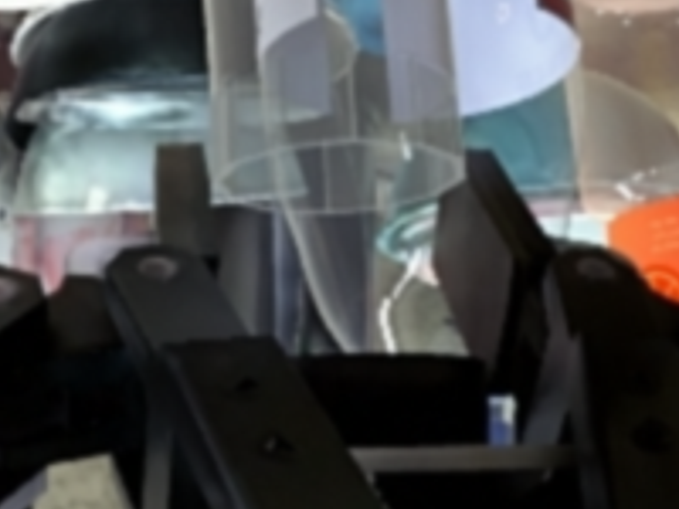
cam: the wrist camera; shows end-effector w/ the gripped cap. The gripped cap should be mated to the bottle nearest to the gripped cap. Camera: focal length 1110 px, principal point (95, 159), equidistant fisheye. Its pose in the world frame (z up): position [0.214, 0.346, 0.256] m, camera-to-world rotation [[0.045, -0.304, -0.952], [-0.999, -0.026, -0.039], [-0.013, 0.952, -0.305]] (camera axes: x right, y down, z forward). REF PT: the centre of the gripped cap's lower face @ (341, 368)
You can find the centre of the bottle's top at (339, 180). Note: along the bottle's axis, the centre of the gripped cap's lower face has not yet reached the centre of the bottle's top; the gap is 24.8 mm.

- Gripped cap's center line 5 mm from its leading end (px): (341, 404)
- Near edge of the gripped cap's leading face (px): (340, 352)
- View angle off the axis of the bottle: 74°
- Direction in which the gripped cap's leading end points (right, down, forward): [0.03, -0.96, 0.28]
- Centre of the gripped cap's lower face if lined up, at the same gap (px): (346, 361)
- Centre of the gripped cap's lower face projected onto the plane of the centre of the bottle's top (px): (334, 195)
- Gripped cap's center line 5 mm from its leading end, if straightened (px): (342, 404)
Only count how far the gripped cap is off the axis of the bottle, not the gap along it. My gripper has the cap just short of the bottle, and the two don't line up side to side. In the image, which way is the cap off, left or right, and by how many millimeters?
Left, 0.8 mm
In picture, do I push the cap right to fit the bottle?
Yes
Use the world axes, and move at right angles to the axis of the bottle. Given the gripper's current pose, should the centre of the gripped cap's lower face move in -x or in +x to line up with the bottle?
+x
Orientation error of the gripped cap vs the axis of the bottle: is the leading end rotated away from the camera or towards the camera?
Towards
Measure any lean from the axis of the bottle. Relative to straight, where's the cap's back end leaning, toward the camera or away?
It's leaning away from the camera.
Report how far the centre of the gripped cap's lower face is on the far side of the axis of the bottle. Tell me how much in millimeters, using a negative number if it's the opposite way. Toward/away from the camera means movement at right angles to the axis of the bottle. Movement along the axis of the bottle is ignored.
7.4
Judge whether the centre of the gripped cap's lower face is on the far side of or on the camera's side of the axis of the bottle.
Far side
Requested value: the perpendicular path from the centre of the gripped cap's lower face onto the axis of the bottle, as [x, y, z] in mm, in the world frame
[7.3, 1.2, 0.0]
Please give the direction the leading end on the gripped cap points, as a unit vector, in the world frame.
[0.03, -0.01, -1.00]
